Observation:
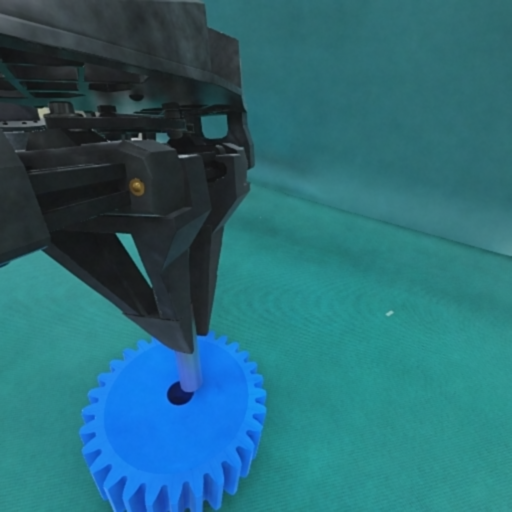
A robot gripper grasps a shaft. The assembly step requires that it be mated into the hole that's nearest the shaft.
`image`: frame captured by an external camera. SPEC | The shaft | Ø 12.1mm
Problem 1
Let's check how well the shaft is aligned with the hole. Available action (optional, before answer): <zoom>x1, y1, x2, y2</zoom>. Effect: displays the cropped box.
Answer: <zoom>140, 320, 240, 420</zoom>
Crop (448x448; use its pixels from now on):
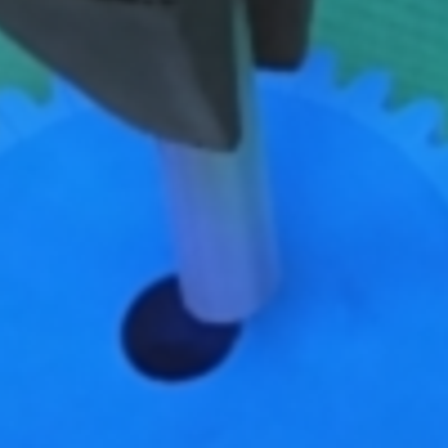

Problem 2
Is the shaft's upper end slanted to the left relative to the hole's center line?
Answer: yes

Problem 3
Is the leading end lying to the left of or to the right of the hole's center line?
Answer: right

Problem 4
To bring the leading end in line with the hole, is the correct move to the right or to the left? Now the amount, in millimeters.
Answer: 6.1 mm left

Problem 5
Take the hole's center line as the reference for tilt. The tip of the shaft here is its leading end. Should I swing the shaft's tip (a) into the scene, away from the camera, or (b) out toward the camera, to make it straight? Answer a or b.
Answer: a

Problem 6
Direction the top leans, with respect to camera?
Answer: Away from the camera.

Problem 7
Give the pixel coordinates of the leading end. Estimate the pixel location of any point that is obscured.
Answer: (232, 284)

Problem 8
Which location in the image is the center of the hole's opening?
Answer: (182, 324)

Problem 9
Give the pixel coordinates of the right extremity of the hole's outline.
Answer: (239, 315)

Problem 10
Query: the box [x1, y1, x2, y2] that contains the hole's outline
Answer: [124, 273, 238, 379]

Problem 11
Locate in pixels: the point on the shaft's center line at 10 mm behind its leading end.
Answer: (222, 223)

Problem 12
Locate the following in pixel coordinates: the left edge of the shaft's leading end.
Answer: (182, 295)

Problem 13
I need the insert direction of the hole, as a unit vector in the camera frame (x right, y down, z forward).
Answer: [-0.11, 0.85, 0.52]

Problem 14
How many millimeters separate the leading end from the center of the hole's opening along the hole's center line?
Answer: 5.9 mm

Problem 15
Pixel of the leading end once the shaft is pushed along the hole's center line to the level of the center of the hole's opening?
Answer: (232, 312)

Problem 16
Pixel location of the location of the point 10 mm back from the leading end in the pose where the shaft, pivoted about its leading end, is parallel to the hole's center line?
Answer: (231, 234)
